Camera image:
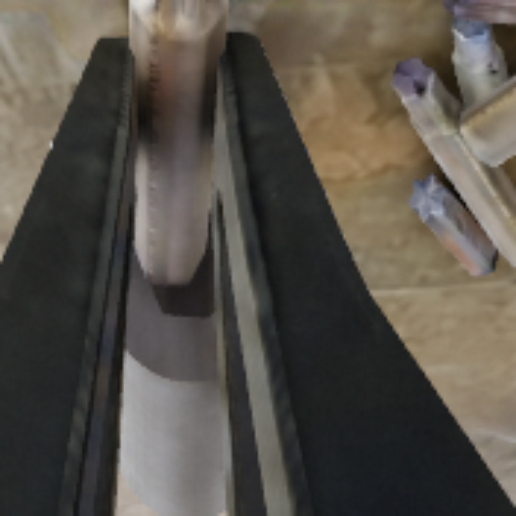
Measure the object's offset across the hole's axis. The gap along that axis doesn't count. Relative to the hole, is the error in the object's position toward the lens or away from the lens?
Away from the lens
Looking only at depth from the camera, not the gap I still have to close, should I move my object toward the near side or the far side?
Toward the near side.
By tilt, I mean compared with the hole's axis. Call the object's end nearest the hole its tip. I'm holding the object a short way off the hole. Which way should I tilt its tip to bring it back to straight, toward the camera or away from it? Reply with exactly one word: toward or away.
toward
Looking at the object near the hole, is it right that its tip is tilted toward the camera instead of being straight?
No
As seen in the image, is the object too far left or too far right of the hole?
Too far left
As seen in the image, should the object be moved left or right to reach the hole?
Right
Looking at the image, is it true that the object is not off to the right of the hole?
Yes
